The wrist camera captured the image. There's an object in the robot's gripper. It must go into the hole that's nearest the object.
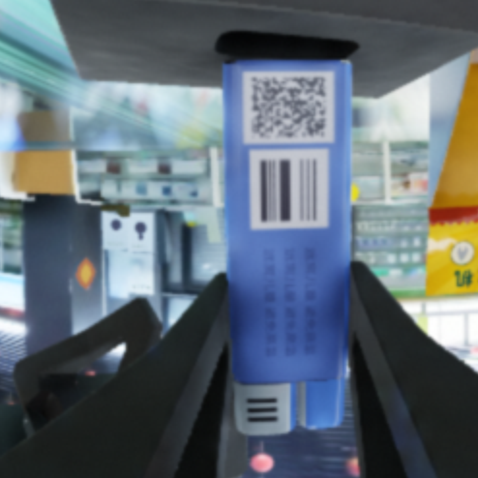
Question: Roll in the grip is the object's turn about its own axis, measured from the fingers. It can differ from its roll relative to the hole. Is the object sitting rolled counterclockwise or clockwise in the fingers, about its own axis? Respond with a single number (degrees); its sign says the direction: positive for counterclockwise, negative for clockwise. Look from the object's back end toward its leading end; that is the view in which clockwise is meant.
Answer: -6

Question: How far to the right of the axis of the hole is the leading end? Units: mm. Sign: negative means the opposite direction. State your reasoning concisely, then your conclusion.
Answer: Leading end at [286, 61], hole at [286, 48]
Gap along the axis ≈ 2.8 mm
Pushed straight in, it lands at [286, 47]
Its miss has a component of 0.1 px left
Scale that way ≈ 5.03 px/mm
Offset = 0.1 / 5.03 = 0.0 mm
=> 0.0

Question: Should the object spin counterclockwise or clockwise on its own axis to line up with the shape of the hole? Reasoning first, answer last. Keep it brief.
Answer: Across its leading end, its midline runs from [222, 61] to [348, 61]
Matched to the hole, that would run from [223, 61] to [345, 61]
So it's rolled about 11° counterclockwise
=> clockwise

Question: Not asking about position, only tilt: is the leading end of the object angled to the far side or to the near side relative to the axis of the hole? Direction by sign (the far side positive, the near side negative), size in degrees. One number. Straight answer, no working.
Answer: -15

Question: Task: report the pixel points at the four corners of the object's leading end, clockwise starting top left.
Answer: [221, 60], [354, 60], [343, 62], [224, 62]

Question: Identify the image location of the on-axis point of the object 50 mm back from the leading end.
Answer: [288, 301]

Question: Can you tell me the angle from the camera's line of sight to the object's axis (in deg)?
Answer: 88°
